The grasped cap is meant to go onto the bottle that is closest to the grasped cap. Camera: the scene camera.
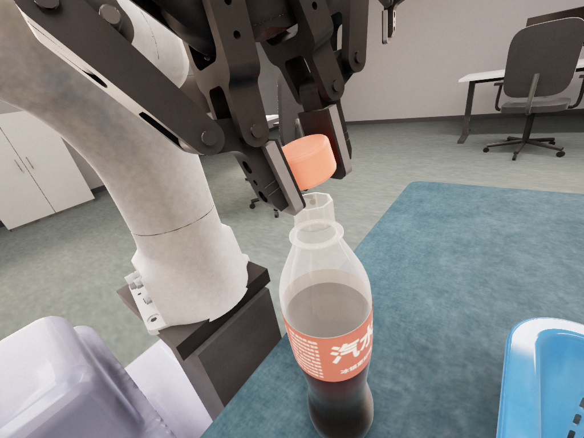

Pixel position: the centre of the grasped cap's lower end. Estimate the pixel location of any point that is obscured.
(310, 176)
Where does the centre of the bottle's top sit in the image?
(311, 200)
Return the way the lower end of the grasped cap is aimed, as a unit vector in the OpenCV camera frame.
[0.37, 0.77, 0.51]
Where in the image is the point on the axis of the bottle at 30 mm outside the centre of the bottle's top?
(304, 147)
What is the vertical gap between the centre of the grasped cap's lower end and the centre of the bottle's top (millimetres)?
15.6 mm
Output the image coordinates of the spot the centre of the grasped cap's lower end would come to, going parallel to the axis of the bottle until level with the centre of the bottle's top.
(313, 203)
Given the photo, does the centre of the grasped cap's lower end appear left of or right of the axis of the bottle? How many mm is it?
right, 0.9 mm
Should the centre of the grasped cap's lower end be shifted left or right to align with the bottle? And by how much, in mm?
left, 0.9 mm
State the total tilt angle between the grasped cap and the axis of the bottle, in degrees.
14°
